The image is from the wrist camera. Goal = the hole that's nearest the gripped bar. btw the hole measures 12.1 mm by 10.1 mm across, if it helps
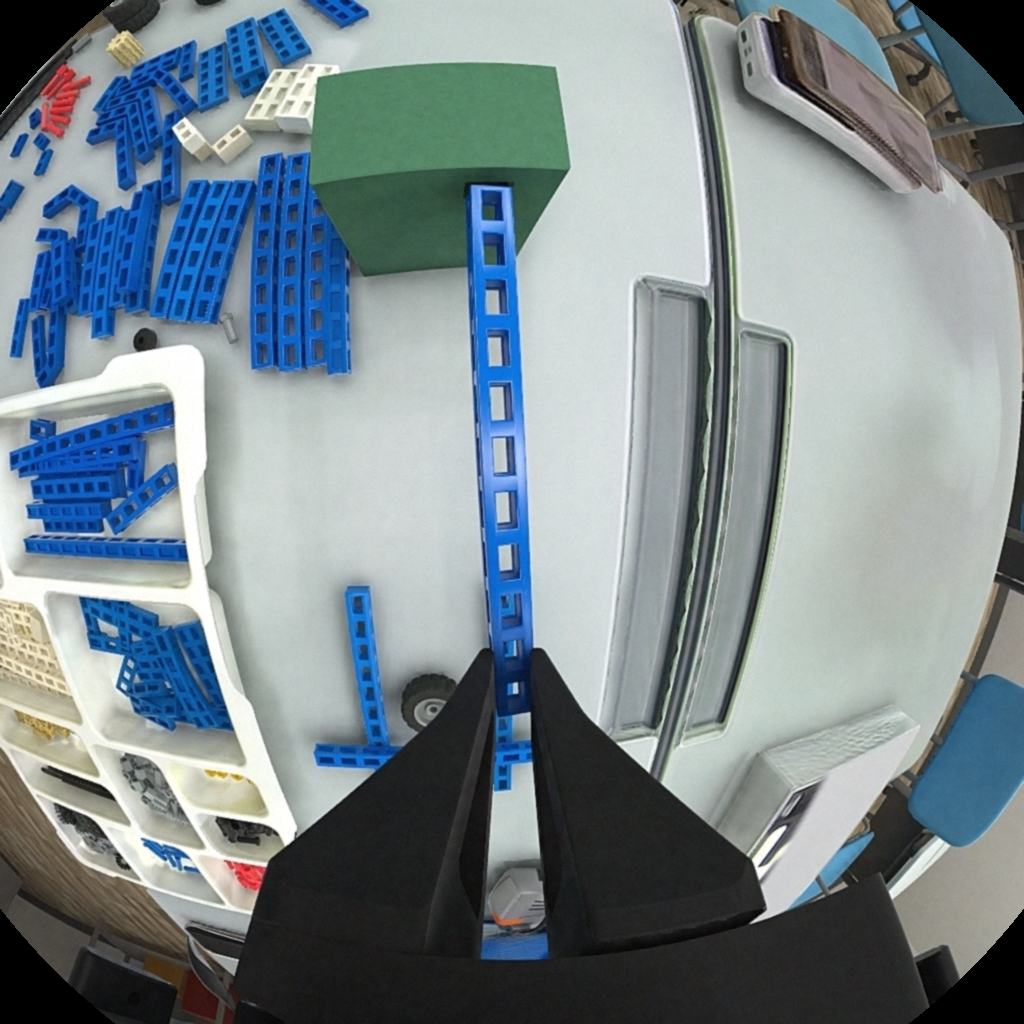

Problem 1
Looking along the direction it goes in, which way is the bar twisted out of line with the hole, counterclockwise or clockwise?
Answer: It's twisted 4° clockwise out of line.
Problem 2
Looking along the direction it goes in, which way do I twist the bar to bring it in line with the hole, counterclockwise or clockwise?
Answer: Twist it 4° counterclockwise.
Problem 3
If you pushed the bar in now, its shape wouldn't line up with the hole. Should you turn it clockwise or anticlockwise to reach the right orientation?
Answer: Turn it anticlockwise.
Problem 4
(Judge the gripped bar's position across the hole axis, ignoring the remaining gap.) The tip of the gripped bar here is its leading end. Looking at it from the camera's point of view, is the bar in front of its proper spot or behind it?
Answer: front
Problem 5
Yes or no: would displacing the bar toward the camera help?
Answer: No
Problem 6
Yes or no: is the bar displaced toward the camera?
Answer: Yes
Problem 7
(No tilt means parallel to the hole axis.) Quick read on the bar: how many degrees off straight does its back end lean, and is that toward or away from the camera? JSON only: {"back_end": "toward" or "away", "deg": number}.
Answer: {"back_end": "toward", "deg": 5}
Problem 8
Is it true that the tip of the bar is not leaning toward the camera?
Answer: Yes
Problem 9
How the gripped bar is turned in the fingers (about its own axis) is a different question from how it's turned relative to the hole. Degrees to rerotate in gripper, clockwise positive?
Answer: -14°
